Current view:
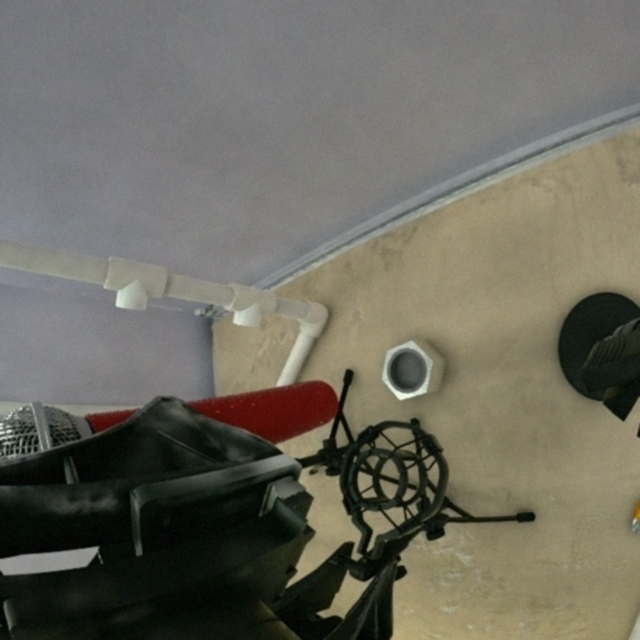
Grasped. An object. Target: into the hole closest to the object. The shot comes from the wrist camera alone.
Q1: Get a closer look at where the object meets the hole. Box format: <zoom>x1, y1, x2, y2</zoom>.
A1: <zoom>110, 200, 440, 530</zoom>
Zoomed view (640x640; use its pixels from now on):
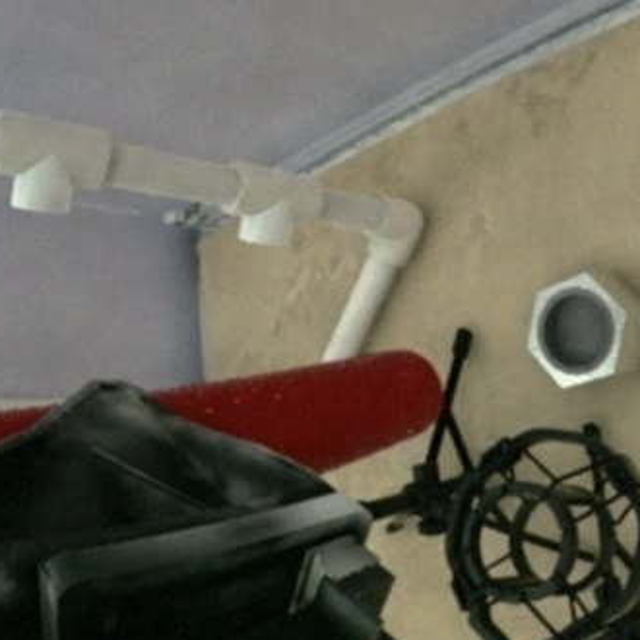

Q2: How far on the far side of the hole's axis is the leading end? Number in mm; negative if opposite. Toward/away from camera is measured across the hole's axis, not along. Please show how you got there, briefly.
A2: Leading end at [406, 392], hole at [574, 331]
Gap along the axis ≈ 135.2 mm
Pushed straight in, it lands at [561, 368]
Its miss has a component of 17.4 px to the far side
Scale that way ≈ 1.45 px/mm
Offset = 17.4 / 1.45 = 12.0 mm
So: 12.0

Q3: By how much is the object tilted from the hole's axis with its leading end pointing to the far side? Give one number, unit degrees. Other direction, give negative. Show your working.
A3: Leading end at [406, 392]
50 mm back along its center line: [332, 414]
If it were straight, that would be at [313, 402]
The difference has a component of 15.0 px to the near side
At about 1.66 px/mm, that's 15.0 / 1.66 = 9.0 mm
Its back end leans asin(9.0 / 50) = 10° that way, so its leading end points to the far side
So: 10

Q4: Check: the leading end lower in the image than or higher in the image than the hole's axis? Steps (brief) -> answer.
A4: Leading end at [406, 392], hole at [574, 331]
Gap along the axis ≈ 135.2 mm
Pushed straight in, it lands at [561, 368]
Its miss has a component of 35.4 px toward the bottom of the picture
Scale that way ≈ 1.65 px/mm
Offset = 35.4 / 1.65 = 21.5 mm
So: lower

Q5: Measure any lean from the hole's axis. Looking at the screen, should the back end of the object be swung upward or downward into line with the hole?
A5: upward

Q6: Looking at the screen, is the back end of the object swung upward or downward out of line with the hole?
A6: downward

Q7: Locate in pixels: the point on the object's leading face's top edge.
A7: [400, 349]

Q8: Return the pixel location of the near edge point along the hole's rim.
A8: [607, 326]

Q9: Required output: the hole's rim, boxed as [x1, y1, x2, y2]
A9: [543, 294, 607, 368]

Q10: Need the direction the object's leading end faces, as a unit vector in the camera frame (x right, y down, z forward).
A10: [0.54, 0.05, 0.84]
